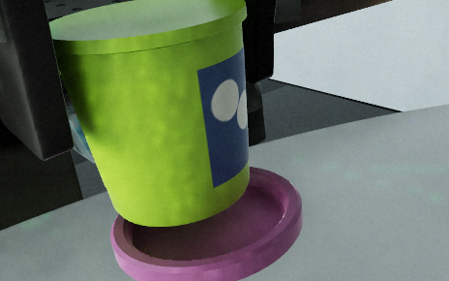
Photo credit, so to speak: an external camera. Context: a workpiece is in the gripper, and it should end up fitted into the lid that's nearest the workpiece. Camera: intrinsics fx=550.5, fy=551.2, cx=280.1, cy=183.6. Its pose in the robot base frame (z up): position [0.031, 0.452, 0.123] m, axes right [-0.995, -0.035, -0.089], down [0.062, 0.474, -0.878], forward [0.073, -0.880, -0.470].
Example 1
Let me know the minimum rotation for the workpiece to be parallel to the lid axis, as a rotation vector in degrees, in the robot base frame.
[0, 0, 0]
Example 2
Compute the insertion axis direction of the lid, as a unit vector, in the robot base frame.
[0.00, 0.00, -1.00]
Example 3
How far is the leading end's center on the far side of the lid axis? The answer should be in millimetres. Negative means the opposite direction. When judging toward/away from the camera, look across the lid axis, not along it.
+9
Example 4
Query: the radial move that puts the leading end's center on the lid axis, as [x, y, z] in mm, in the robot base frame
[-7.3, 7.5, 0.0]
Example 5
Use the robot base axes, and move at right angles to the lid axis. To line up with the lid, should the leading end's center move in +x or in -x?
-x
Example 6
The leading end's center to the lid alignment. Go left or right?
right
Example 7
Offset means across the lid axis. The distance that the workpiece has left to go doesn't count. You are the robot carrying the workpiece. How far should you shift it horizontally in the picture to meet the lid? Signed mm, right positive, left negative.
+5 mm
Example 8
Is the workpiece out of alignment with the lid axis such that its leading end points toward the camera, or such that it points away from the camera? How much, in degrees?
0 degrees
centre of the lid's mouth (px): (206, 208)
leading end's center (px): (183, 190)
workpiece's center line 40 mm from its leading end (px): (154, 40)
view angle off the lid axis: 61 degrees
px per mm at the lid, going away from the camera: 1.9
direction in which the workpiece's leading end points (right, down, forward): [0.09, 0.88, 0.47]
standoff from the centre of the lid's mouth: 2 mm
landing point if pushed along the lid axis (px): (184, 195)
